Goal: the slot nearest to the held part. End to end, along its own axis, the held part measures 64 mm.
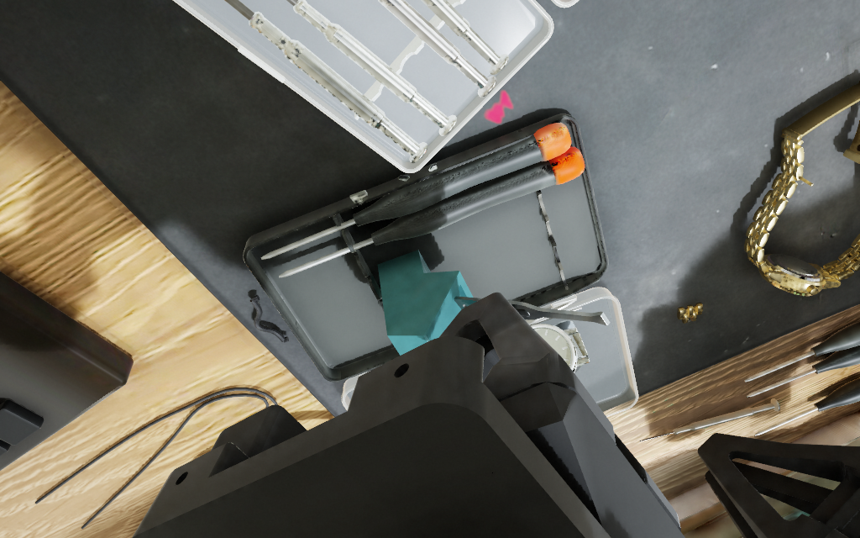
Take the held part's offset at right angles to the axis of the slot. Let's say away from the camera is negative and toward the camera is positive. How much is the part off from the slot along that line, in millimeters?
+5.5 mm
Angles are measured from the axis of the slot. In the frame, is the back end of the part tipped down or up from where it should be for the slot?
down
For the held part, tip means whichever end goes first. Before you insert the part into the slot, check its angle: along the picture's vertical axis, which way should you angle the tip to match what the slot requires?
Down
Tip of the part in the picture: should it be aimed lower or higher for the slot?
lower
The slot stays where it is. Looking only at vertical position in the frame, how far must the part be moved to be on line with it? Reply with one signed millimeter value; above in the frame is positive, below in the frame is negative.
+2.8 mm
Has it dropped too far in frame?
Yes
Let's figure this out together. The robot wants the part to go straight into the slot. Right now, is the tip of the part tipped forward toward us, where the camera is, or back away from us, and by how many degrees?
Back away from us, 24.3 degrees.
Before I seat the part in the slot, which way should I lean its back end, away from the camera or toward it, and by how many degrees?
Away from the camera, by 24.3 degrees.
